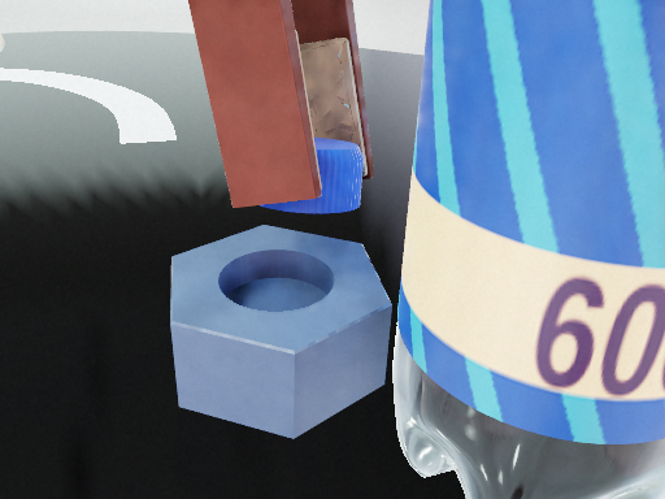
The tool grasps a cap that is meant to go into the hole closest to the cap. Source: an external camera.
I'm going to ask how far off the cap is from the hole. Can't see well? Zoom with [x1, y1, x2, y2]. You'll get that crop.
[150, 120, 420, 390]
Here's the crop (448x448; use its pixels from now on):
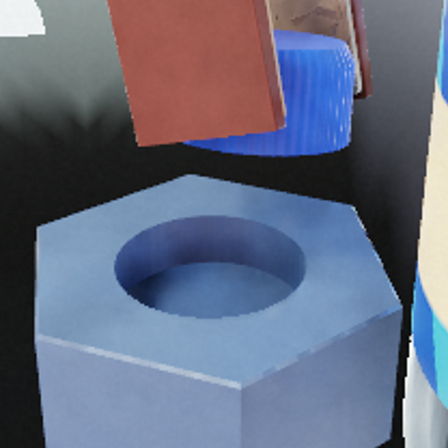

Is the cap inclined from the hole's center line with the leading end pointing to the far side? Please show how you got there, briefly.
If it were straight, the cap would be seen about 65° from end-on
It's seen about 78° from end-on
Its top leans 78 - 65 = 13° to the far side, so its leading end points to the near side
Answer: no

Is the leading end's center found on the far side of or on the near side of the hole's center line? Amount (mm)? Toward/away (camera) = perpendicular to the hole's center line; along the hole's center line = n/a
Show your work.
Leading end at [257, 134], hole at [211, 263]
Gap along the axis ≈ 16.7 mm
Pushed straight in, it lands at [256, 222]
Its miss has a component of 41.2 px to the far side
Scale that way ≈ 3.07 px/mm
Offset = 41.2 / 3.07 = 13.4 mm
Answer: 13.4 mm to the far side

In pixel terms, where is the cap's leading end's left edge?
[165, 130]

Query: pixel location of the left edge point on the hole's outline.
[114, 262]

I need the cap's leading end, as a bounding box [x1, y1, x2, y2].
[165, 116, 348, 156]

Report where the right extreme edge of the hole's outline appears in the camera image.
[306, 263]

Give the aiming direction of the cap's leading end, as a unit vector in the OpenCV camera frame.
[-0.07, 0.96, 0.27]

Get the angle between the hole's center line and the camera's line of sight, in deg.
58

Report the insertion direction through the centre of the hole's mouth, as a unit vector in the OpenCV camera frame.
[-0.04, 0.87, 0.49]
